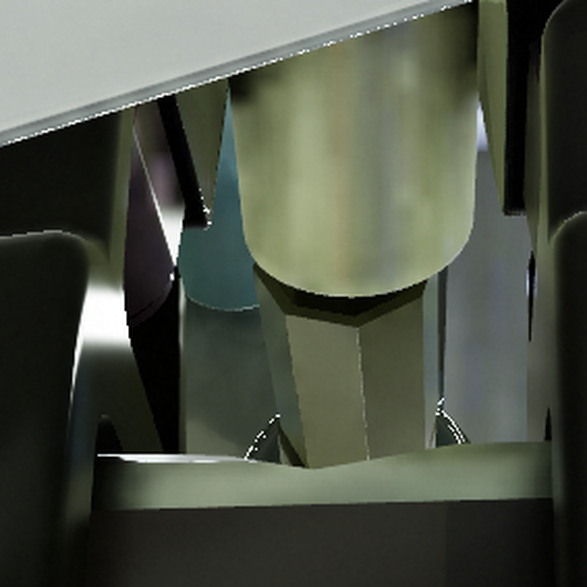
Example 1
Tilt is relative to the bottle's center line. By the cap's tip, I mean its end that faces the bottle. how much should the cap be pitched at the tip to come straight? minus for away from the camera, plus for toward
-8.5°

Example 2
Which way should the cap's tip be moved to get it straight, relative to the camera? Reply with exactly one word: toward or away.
away

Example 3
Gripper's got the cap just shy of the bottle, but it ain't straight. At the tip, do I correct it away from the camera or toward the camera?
Away

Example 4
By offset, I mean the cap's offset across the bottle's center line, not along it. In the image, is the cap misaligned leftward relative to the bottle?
No

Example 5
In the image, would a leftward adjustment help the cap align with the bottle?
Yes

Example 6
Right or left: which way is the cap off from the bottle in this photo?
It's off to the right.
